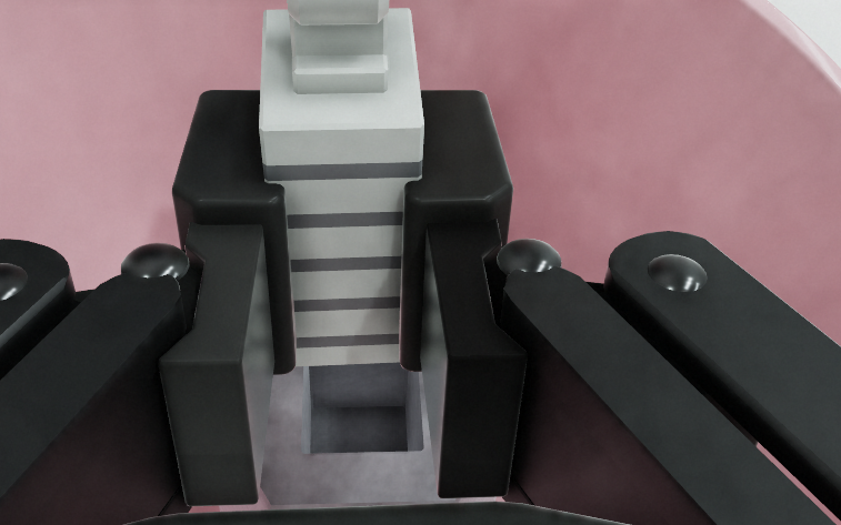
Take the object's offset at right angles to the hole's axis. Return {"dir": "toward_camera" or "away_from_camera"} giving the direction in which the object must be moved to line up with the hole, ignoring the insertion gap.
{"dir": "away_from_camera"}
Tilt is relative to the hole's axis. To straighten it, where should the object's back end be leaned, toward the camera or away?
It should be leaned away from the camera.
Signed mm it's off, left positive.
1.7 mm
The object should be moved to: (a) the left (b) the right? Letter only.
b
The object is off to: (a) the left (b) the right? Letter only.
a
